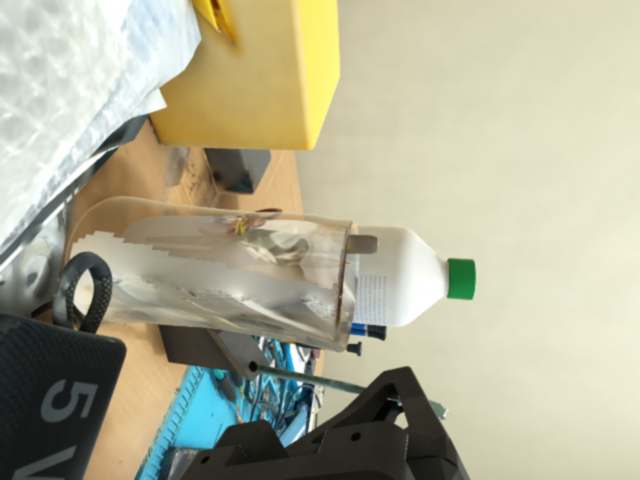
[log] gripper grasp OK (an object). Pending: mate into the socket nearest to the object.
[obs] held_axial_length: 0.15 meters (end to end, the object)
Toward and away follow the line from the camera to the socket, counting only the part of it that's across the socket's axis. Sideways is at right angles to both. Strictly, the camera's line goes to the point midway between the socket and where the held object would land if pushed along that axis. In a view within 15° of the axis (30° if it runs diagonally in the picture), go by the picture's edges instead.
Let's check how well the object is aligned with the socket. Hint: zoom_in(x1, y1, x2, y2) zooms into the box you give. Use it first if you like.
zoom_in(210, 320, 310, 420)
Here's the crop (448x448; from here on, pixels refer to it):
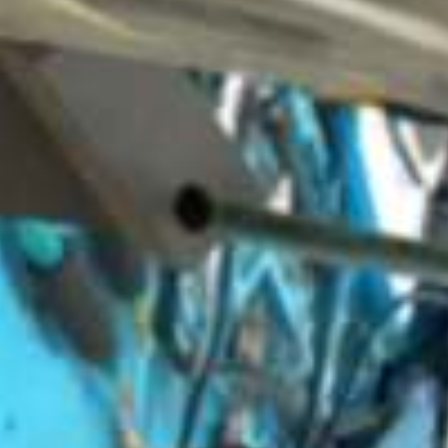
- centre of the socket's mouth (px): x=193, y=208
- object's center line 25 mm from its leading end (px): x=309, y=239
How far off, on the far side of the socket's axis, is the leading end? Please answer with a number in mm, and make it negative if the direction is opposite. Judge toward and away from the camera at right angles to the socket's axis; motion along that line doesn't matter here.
4
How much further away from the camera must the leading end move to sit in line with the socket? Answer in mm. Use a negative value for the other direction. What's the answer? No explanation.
-4
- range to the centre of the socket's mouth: 28.5 cm
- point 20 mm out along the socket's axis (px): x=255, y=247
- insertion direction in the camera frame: [-0.58, -0.01, 0.81]
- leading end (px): x=222, y=218
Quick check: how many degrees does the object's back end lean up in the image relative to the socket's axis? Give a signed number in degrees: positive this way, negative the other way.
9
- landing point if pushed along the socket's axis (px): x=217, y=215
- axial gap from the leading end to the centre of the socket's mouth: 2 mm
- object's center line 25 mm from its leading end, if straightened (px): x=302, y=268
